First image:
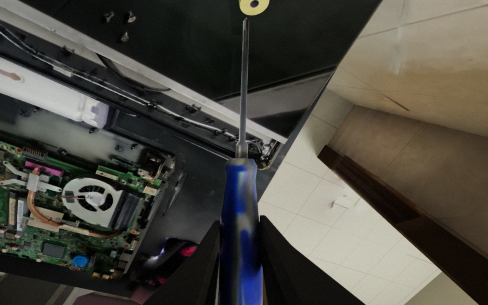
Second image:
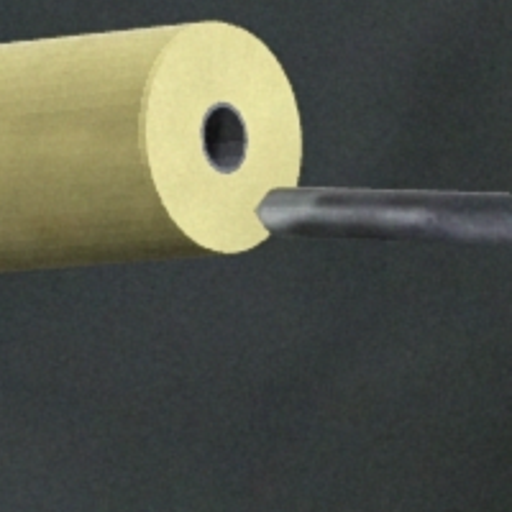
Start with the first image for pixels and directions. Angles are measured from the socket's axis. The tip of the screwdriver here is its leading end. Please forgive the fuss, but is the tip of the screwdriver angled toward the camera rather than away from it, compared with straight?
No
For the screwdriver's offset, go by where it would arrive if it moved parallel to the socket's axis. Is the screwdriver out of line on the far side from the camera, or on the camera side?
On the far side from the camera, 2.4 mm.
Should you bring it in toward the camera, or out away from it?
In toward the camera
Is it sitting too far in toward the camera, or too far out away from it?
Too far out away from it
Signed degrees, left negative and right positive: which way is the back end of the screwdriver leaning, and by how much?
-9°
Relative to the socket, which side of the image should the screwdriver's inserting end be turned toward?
Left
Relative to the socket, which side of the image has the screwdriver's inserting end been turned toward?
Right
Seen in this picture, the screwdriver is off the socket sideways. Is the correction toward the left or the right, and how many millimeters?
Toward the right, 6.0 mm
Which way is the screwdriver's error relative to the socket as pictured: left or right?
Left
